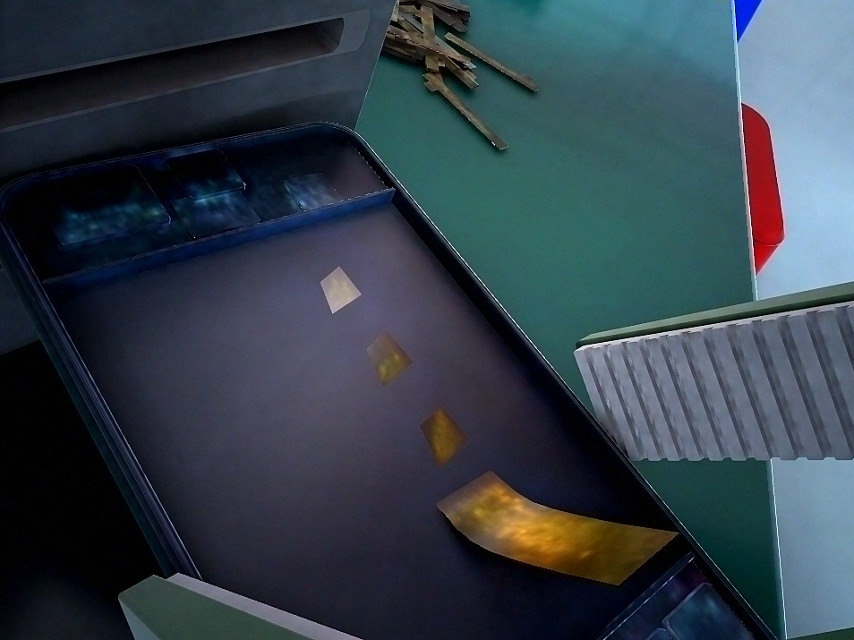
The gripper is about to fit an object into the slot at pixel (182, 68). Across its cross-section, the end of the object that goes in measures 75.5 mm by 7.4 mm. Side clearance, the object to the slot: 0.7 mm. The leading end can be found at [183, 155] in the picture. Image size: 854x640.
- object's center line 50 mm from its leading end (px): [316, 345]
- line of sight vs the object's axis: 49.8°
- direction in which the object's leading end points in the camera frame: [-0.59, -0.73, 0.35]
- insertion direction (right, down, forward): [-0.67, -0.69, 0.27]
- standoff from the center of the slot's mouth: 3.7 mm
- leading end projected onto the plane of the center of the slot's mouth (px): [173, 143]
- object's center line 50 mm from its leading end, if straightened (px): [343, 333]

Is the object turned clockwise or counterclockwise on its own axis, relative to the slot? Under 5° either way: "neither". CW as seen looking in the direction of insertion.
neither

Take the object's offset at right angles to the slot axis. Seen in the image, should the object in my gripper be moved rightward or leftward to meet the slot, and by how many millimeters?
Rightward, 10.8 mm

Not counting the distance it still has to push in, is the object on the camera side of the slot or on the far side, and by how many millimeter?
On the far side, 14.4 mm.

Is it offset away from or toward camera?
Away

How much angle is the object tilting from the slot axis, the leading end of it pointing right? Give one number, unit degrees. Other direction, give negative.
5.4

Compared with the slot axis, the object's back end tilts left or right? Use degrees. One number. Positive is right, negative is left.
-5.4

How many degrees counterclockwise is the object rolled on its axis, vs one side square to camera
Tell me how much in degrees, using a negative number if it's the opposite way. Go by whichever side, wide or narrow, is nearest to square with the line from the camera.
-29.4

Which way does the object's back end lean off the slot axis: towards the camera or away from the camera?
towards

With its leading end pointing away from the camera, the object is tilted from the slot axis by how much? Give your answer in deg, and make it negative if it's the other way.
4.4
